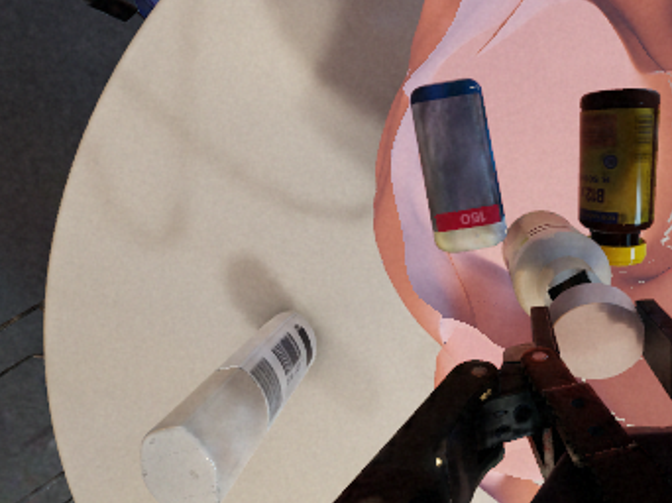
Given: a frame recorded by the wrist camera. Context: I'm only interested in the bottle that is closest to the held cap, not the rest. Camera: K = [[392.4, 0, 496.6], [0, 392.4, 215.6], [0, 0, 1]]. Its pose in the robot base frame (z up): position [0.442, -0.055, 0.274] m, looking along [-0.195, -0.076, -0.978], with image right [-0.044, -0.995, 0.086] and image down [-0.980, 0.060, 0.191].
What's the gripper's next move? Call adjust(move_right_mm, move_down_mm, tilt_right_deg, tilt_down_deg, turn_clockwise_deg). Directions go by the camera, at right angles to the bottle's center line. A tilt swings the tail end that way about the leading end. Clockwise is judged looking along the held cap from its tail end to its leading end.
adjust(1.0, 0.2, 6, -12, 0)

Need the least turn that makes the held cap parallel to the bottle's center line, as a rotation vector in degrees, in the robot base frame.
[7, 12, 0]

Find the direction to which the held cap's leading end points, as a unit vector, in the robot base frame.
[0.21, -0.12, -0.97]

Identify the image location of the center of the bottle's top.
(575, 297)

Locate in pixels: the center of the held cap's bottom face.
(590, 321)

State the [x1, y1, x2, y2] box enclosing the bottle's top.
[544, 268, 605, 326]

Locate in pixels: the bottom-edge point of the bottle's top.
(573, 326)

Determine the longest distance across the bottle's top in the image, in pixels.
62 px

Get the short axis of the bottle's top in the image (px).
57 px

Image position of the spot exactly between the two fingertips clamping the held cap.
(590, 325)

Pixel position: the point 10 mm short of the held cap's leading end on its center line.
(595, 337)

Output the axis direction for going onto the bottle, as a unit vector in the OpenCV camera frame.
[-0.09, -0.19, 0.98]

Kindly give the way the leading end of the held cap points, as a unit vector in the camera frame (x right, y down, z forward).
[0.03, -0.39, 0.92]

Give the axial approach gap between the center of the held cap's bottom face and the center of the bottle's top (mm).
26 mm

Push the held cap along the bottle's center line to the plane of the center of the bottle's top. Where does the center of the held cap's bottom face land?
(573, 297)
